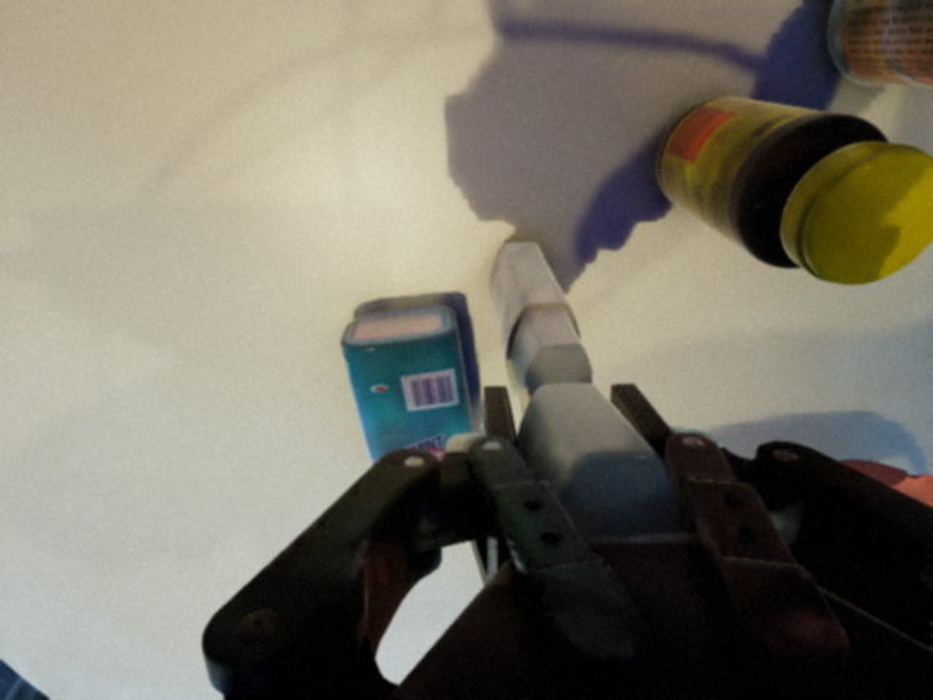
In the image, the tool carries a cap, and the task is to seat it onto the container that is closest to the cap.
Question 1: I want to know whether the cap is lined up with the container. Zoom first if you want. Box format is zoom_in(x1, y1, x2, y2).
zoom_in(340, 290, 750, 700)
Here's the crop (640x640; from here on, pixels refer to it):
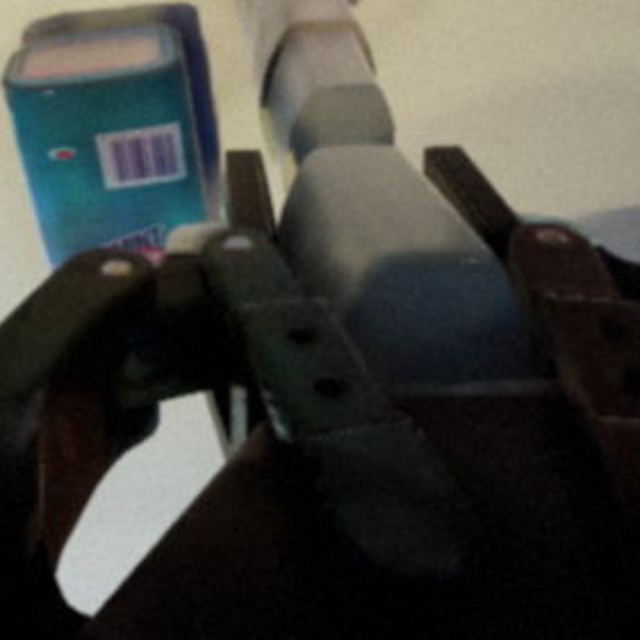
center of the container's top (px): (340, 163)
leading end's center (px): (351, 262)
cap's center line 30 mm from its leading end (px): (398, 354)
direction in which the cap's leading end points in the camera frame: [-0.05, -0.25, 0.97]
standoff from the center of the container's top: 33.4 mm
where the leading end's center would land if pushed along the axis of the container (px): (319, 158)

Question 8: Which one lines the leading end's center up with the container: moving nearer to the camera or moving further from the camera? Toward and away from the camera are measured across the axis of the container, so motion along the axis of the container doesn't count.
further

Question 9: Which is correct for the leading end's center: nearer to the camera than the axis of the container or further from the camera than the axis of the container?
nearer

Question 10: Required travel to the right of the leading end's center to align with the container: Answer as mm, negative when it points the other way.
4.0

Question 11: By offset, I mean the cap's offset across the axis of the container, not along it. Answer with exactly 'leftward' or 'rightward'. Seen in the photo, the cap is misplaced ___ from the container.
leftward

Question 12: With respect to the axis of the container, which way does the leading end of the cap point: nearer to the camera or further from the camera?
further

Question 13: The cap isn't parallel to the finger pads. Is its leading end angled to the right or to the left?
left

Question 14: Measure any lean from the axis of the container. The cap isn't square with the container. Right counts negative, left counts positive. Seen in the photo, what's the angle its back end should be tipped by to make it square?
5°

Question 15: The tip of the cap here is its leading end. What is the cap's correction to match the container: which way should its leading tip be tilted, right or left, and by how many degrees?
Right, 5 degrees
